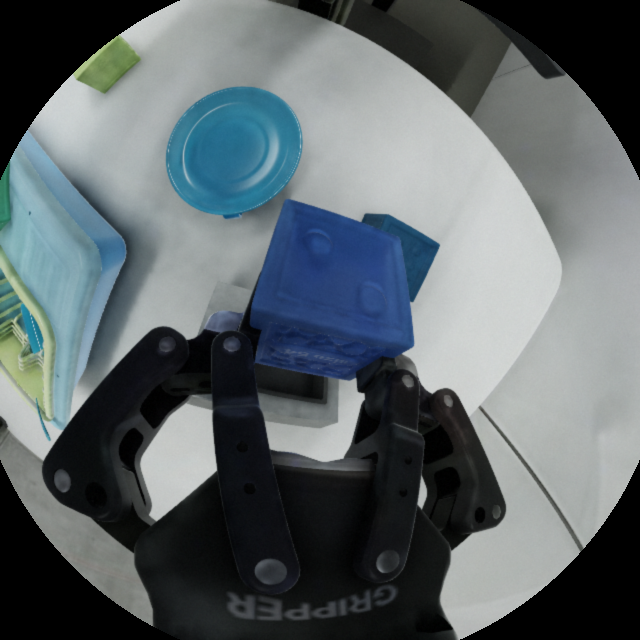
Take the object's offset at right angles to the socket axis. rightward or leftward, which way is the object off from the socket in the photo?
leftward

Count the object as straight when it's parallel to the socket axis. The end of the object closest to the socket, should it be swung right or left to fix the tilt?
It should be swung left.

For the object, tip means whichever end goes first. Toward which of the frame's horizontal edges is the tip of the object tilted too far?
Toward the top edge

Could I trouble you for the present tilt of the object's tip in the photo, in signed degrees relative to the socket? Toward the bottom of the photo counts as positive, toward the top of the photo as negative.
-6.1°
